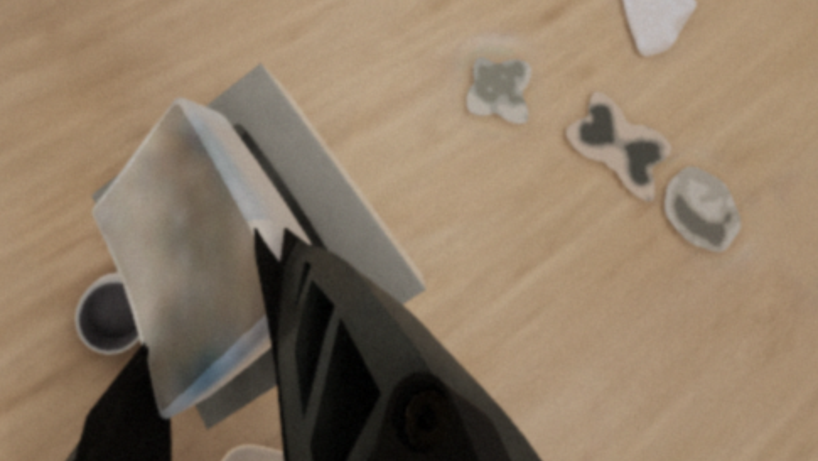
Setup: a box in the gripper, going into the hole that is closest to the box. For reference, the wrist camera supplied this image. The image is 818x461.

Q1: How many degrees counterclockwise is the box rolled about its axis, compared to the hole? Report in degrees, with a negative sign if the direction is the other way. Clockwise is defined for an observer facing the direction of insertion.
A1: 3
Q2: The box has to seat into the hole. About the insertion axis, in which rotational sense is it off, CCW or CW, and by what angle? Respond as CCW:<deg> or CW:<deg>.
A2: CCW:3
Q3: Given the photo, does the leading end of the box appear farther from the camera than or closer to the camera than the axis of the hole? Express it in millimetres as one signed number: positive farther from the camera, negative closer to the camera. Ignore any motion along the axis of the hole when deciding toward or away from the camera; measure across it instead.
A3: -5
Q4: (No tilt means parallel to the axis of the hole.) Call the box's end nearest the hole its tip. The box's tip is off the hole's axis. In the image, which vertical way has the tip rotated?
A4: Down
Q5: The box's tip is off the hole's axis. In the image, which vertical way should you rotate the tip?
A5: Up
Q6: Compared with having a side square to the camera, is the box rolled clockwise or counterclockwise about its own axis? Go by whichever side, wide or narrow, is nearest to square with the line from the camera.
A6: counterclockwise
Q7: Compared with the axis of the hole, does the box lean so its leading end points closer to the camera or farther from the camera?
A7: closer
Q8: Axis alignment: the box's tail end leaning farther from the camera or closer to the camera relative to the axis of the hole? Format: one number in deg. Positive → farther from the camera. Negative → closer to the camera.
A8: 15
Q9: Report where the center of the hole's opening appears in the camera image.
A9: (230, 239)
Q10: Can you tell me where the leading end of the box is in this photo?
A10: (218, 244)
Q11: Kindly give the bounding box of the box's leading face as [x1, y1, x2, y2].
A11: [128, 110, 345, 396]
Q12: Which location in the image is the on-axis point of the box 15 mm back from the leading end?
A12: (183, 245)
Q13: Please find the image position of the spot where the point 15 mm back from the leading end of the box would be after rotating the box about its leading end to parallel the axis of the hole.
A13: (196, 248)
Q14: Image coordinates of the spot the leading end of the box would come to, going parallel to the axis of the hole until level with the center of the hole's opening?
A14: (243, 239)
